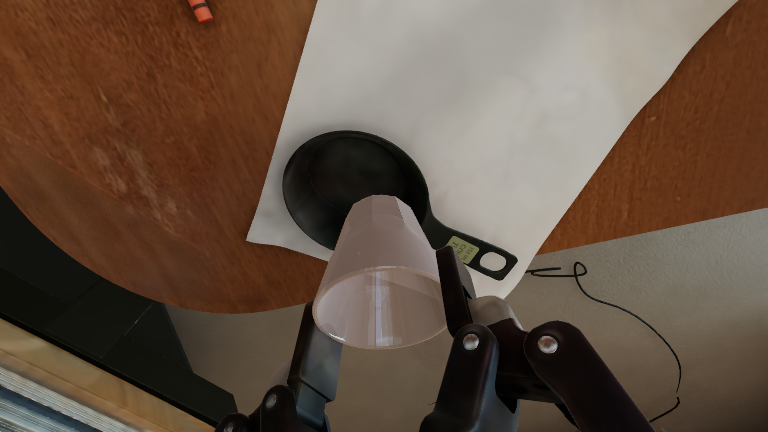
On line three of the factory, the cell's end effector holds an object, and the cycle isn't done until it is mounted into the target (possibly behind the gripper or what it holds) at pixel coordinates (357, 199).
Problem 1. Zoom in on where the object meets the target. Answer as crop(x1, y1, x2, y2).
crop(210, 10, 570, 370)
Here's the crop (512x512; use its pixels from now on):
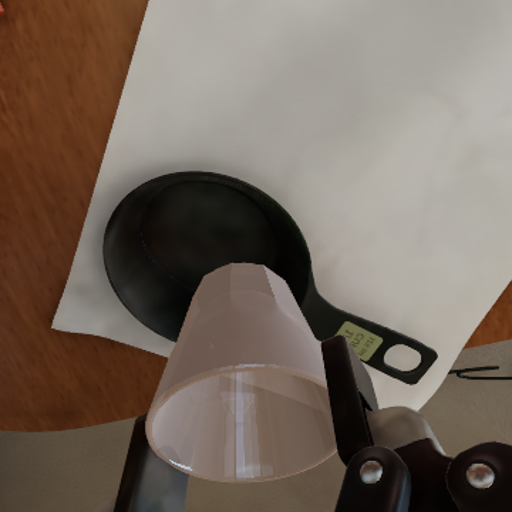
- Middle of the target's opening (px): (209, 269)
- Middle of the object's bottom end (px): (241, 298)
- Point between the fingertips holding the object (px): (248, 384)
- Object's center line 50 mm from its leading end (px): (248, 411)
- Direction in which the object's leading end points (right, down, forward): [-0.05, -0.66, 0.75]
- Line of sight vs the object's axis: 42°
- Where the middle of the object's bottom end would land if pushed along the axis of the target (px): (240, 266)
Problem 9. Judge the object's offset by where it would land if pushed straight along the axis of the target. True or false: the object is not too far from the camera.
True
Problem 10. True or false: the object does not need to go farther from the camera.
False
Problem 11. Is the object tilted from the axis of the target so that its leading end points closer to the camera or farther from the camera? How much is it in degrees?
Closer, 16°
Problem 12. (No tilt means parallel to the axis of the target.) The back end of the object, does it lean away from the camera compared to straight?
Yes
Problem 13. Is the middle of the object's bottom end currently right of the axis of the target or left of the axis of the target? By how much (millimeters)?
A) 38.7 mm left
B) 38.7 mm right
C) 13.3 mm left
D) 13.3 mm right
D
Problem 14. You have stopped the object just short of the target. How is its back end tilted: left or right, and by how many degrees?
Right, 2°
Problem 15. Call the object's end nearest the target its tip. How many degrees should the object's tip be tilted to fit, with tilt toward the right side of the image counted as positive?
2°
